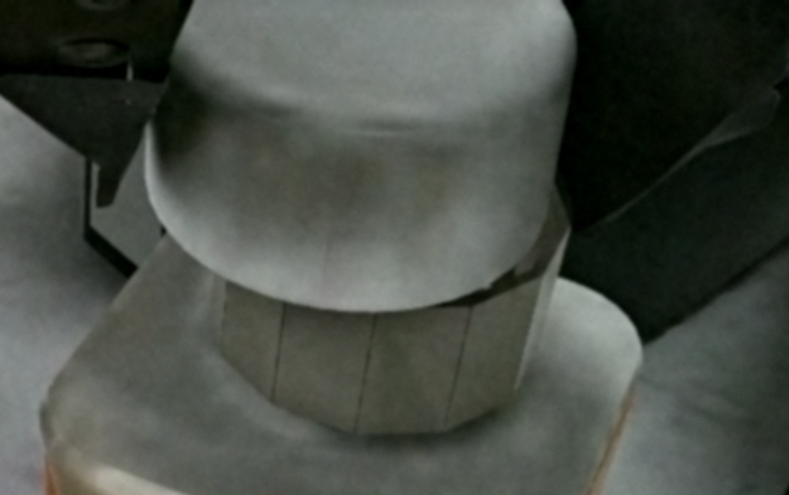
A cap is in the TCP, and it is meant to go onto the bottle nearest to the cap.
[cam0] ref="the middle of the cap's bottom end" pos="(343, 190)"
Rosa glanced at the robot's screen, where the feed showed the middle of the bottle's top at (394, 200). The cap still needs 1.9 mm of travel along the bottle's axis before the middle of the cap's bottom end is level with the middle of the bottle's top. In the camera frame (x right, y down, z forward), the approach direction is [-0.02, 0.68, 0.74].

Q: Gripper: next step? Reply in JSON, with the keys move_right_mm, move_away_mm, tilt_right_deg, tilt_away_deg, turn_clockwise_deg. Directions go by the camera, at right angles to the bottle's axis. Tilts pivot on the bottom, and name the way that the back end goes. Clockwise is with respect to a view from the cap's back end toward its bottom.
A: {"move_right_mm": 5.4, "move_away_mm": 2.0, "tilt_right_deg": 0, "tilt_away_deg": 0, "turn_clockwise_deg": 0}

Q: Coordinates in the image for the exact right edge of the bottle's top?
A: (570, 224)

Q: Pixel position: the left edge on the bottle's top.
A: (222, 177)

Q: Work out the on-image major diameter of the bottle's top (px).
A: 347

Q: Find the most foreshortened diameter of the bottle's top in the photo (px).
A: 202

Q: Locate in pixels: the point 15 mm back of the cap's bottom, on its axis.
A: (362, 64)

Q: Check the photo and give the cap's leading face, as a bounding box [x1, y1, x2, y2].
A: [145, 79, 543, 318]

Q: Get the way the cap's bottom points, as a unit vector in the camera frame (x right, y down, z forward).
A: [-0.02, 0.67, 0.74]

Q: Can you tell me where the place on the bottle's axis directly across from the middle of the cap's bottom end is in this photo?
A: (397, 186)
